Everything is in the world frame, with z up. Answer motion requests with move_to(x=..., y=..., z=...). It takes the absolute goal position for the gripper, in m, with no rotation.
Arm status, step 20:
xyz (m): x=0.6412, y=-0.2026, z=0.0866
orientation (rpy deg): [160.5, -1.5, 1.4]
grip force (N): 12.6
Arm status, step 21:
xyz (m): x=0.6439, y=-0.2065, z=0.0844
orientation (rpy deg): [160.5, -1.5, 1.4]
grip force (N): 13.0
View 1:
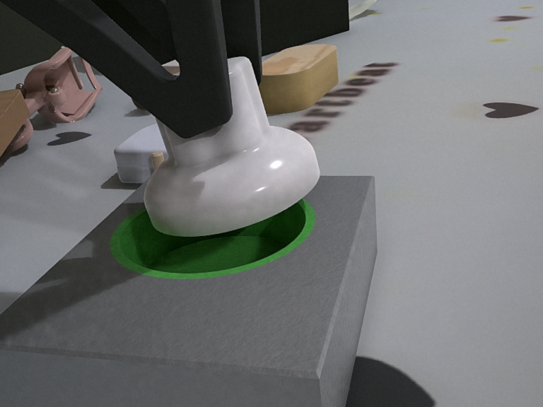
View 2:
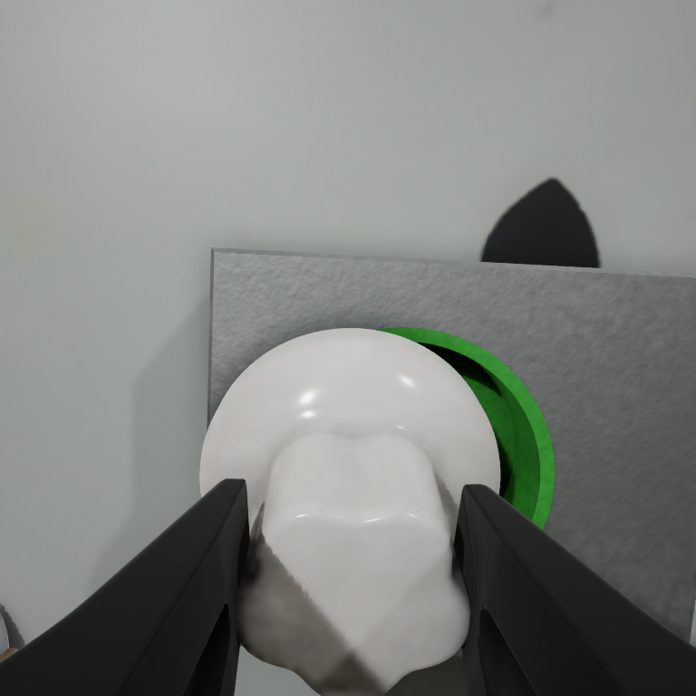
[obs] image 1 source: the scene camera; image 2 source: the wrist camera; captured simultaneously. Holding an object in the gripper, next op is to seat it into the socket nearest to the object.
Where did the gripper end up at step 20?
x=0.6412, y=-0.2026, z=0.0866
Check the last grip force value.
13.0 N
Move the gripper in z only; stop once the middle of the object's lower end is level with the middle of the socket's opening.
move_to(x=0.6439, y=-0.2065, z=0.0795)
